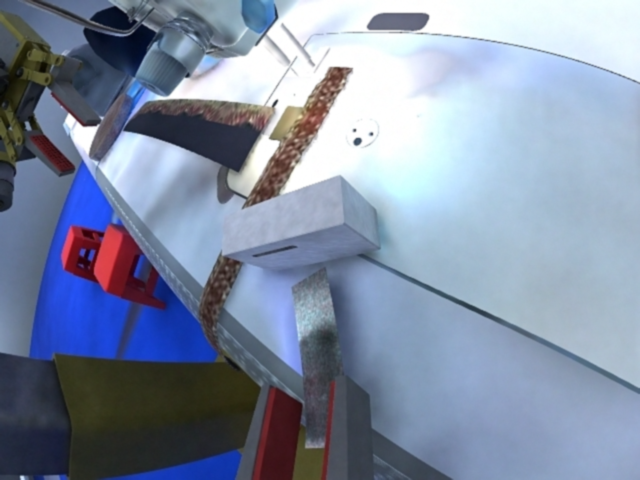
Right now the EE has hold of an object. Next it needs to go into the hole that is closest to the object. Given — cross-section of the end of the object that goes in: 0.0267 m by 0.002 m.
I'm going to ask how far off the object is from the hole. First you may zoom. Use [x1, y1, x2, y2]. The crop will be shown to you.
[140, 210, 410, 480]
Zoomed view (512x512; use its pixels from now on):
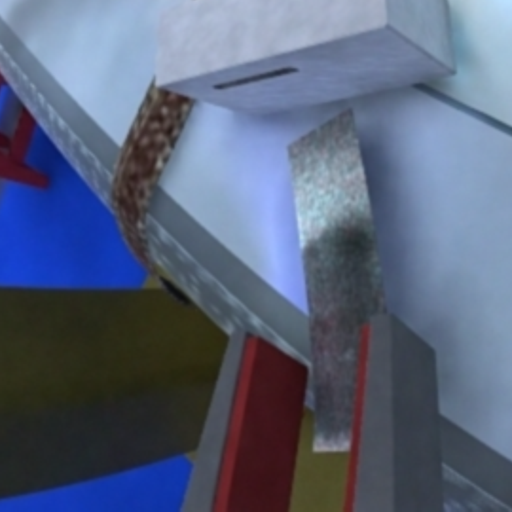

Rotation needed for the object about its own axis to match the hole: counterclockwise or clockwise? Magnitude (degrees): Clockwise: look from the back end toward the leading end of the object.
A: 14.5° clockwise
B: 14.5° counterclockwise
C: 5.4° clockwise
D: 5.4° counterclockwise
A

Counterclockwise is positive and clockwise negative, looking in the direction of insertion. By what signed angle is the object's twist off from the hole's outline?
+14.5°

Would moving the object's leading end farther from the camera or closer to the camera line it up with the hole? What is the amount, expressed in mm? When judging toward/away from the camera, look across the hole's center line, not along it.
3.4 mm closer

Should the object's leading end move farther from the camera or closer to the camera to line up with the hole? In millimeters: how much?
3.4 mm closer

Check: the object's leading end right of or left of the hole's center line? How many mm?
17.4 mm right

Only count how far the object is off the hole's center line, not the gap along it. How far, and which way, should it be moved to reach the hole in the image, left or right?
17.4 mm left

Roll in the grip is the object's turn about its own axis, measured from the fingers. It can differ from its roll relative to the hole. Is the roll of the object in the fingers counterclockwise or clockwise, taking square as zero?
counterclockwise

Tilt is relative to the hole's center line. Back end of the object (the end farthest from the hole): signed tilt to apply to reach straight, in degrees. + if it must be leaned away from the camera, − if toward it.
13.7°

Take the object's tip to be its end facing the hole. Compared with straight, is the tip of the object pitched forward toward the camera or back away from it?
The tip is pitched back away from the camera.
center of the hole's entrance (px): (253, 78)
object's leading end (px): (317, 127)
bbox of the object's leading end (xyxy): [286, 108, 352, 145]
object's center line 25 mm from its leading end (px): (326, 214)
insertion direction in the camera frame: [-0.05, -0.94, 0.34]
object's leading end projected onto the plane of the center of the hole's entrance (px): (316, 81)
